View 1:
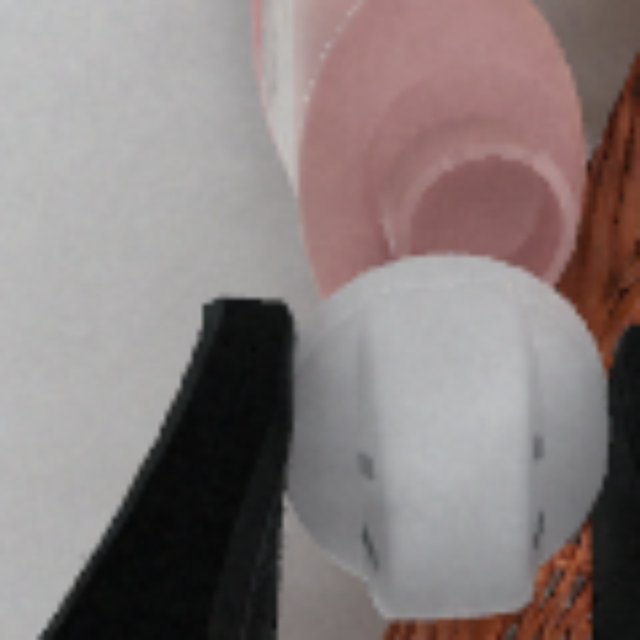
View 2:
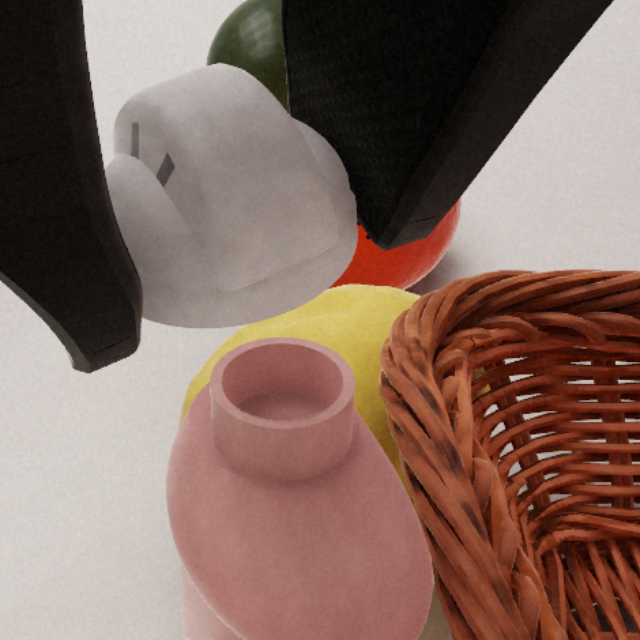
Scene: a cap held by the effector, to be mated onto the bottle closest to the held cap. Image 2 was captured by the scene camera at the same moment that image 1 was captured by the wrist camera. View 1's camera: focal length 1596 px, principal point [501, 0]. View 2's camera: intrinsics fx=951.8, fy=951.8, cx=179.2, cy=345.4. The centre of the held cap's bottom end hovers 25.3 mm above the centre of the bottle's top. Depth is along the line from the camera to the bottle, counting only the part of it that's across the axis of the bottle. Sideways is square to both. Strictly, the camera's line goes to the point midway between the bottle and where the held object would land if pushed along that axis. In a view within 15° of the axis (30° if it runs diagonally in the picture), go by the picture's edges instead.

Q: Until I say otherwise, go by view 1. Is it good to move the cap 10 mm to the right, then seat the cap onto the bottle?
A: Not yet. Swing the cap's rear end 7° to the right, pivoting on its leading end. Then make that move, and push it straight on.

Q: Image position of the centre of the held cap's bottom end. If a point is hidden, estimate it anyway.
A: [441, 402]

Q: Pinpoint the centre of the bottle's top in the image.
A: [486, 231]

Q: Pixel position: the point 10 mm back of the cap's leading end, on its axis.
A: [449, 466]

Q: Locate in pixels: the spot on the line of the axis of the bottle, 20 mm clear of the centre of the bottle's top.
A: [533, 317]

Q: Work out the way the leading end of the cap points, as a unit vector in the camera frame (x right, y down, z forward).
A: [-0.10, -0.27, 0.96]

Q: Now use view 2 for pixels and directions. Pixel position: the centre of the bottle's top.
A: [281, 380]

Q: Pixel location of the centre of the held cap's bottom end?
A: [226, 249]

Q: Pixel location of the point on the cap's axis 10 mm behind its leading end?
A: [213, 170]

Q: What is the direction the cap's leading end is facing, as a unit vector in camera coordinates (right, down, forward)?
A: [0.16, 0.74, 0.65]

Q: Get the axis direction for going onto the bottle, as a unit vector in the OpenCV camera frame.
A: [0.06, 0.80, 0.60]

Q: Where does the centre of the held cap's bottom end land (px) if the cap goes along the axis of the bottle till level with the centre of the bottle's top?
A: [233, 422]

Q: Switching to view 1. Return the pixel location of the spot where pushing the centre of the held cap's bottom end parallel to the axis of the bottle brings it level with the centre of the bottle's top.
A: [395, 280]

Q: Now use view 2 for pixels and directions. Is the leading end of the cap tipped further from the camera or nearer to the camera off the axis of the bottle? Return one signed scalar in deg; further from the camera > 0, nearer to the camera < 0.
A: 4
